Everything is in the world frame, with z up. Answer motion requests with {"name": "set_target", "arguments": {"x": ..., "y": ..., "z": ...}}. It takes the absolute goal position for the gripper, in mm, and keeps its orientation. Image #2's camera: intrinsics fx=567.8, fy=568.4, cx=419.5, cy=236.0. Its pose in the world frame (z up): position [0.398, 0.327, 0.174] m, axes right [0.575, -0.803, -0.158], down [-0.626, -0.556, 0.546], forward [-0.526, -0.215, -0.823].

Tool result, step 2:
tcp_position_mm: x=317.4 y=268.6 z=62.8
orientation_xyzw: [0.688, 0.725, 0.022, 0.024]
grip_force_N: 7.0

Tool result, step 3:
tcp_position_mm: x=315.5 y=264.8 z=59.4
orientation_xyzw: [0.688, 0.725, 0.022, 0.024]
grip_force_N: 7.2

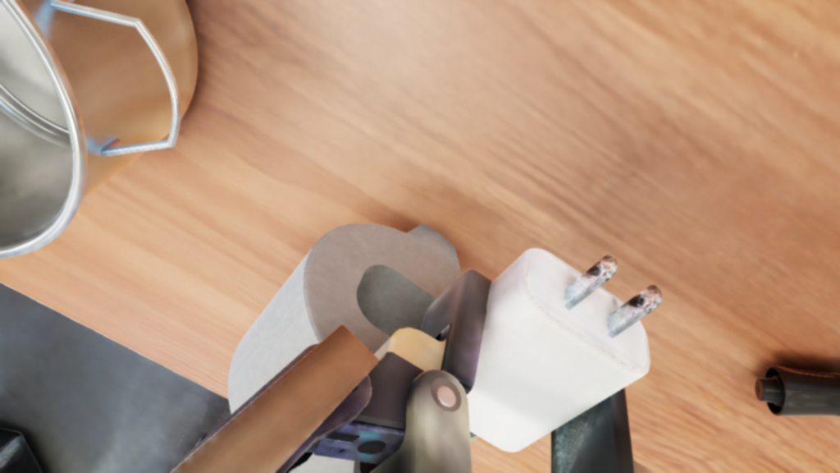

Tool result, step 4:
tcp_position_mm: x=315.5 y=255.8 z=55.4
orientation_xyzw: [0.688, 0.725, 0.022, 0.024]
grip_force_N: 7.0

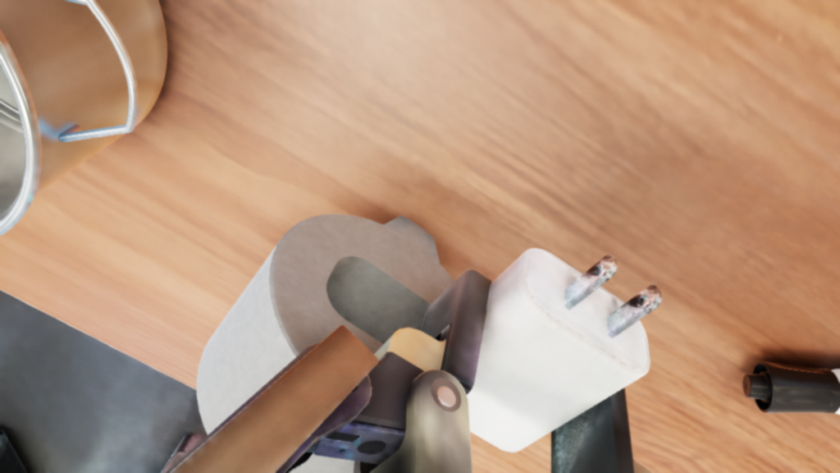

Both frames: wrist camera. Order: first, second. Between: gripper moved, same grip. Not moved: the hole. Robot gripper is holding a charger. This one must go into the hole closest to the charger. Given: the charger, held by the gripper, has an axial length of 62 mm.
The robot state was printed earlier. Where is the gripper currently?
x=315.5 y=255.8 z=55.4
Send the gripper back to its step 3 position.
{"name": "set_target", "arguments": {"x": 315.5, "y": 264.8, "z": 59.4}}
